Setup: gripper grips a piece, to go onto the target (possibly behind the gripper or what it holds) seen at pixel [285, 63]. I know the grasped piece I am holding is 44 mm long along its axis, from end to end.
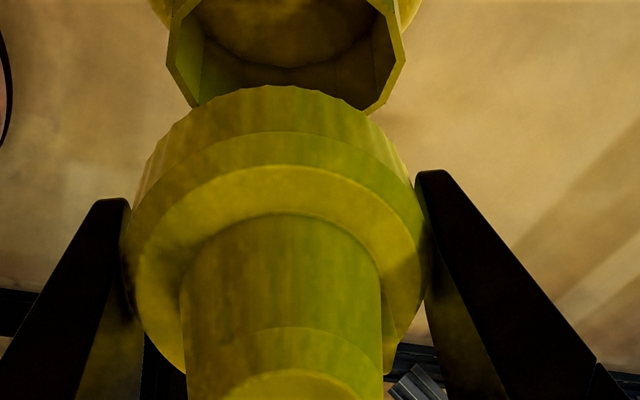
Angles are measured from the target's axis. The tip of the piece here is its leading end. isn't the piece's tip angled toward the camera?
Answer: no
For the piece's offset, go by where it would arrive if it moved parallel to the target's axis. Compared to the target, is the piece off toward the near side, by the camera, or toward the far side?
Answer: Toward the far side, 15.4 mm.
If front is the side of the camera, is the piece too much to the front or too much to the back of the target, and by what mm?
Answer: Too much to the back, 15.4 mm.
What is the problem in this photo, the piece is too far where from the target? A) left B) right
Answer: A
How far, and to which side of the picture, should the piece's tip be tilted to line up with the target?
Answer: 2° to the right
